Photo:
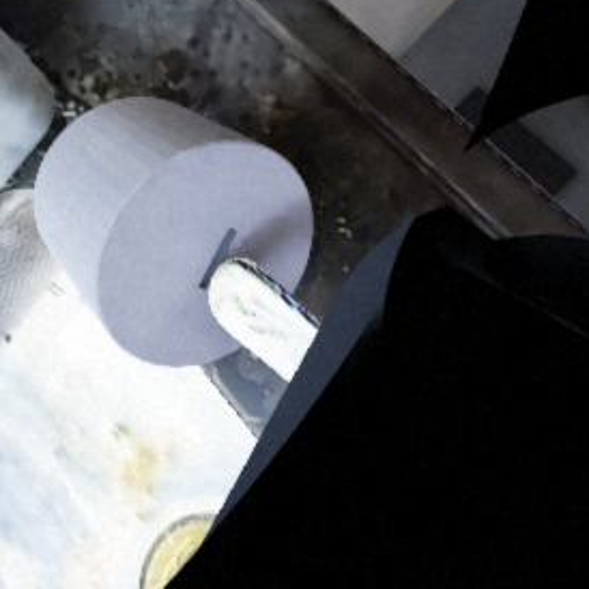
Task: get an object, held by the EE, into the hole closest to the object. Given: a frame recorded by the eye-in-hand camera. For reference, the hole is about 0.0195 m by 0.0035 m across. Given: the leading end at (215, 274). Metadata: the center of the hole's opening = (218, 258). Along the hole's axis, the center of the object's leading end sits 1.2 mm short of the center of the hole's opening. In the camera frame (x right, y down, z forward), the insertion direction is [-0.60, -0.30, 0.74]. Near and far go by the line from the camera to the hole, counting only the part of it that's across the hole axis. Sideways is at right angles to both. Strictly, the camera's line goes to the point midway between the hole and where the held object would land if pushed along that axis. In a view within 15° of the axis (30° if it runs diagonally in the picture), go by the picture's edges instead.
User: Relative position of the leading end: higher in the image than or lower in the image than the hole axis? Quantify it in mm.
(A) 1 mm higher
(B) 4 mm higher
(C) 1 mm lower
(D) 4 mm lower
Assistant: D
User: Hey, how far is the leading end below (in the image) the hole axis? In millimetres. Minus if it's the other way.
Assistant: 4
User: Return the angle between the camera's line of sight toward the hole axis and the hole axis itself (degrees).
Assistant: 39.4 degrees
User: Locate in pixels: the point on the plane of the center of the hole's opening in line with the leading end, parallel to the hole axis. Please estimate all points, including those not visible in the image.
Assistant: (213, 272)
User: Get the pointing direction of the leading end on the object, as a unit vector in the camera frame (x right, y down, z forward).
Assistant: [-0.64, -0.35, 0.68]
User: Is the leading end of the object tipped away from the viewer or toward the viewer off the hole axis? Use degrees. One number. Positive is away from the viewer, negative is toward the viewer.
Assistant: -5.2
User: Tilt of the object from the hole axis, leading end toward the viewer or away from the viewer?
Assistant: Toward
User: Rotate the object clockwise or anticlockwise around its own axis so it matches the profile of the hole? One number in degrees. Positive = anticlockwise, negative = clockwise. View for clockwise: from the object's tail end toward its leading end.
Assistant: 0.4
